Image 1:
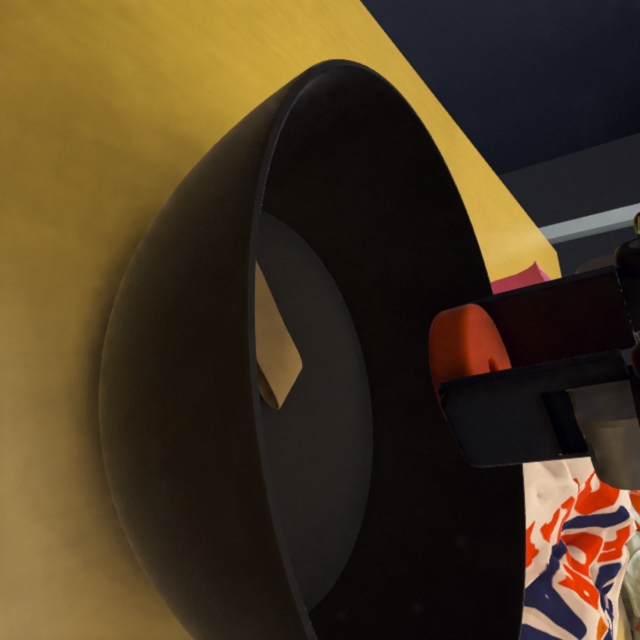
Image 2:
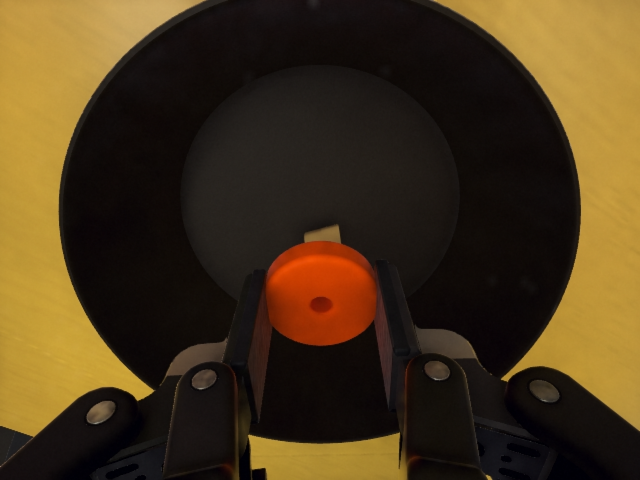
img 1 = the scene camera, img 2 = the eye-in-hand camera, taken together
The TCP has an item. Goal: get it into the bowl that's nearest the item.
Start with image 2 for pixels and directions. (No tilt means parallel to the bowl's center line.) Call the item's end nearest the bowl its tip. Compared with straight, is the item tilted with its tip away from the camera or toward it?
It's tilted with its tip toward the camera.
